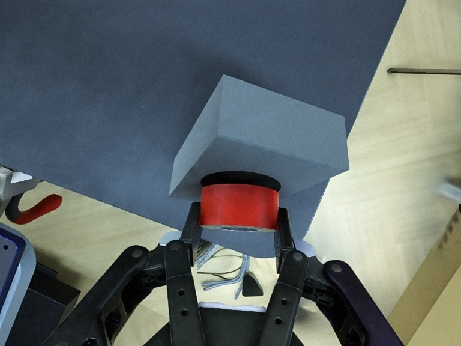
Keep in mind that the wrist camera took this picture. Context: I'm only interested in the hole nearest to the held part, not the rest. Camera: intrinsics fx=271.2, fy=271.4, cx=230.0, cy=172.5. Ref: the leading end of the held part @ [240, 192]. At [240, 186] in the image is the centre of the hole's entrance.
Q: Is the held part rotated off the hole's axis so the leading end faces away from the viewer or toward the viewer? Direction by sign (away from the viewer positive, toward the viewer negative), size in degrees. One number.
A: -6
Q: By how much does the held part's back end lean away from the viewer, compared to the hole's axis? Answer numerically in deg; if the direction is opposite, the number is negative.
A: 6
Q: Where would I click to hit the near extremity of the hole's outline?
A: [241, 171]
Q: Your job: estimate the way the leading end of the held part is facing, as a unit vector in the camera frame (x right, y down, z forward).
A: [0.06, -0.96, 0.27]
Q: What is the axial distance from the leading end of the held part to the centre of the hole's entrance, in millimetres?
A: 2.7 mm
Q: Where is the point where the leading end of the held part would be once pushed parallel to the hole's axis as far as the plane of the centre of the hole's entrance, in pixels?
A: [240, 188]
